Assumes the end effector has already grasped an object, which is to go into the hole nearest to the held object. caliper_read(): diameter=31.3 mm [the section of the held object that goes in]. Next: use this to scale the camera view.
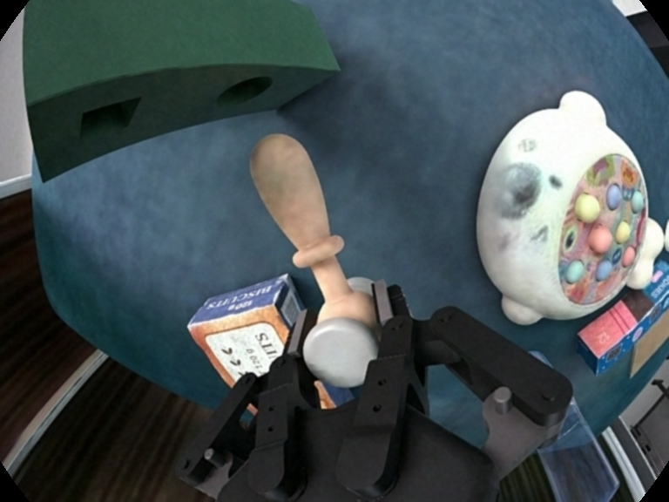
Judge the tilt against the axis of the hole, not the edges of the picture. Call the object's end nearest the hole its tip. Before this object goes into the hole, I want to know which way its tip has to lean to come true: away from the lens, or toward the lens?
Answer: Toward the lens
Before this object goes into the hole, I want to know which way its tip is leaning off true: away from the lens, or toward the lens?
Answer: Away from the lens
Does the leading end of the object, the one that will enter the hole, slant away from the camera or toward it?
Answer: away
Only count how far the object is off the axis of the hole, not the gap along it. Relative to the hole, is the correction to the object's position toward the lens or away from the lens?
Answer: Toward the lens
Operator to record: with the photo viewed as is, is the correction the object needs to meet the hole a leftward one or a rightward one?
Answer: Leftward
